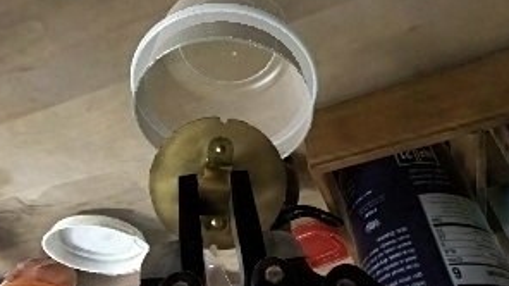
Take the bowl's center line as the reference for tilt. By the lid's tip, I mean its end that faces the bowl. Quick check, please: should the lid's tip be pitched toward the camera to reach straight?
Yes
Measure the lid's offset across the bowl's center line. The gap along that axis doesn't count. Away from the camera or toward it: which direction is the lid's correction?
Toward the camera.
